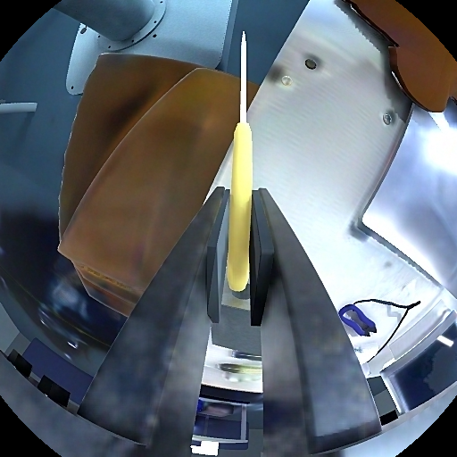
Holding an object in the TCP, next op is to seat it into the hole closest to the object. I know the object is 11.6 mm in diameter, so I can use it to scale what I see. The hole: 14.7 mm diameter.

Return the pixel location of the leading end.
(237, 288)
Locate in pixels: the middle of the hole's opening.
(243, 290)
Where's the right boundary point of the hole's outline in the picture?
(256, 291)
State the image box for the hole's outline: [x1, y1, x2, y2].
[230, 282, 256, 299]
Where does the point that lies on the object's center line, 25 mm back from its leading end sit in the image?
(239, 250)
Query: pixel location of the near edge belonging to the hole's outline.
(243, 299)
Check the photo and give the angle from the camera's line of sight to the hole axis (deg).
47
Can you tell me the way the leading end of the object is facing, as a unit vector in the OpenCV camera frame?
[-0.01, 0.92, 0.40]
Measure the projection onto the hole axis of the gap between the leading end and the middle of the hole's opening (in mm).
3.2
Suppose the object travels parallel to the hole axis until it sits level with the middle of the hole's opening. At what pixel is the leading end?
(237, 292)
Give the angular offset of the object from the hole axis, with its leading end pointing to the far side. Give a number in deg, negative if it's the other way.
-2
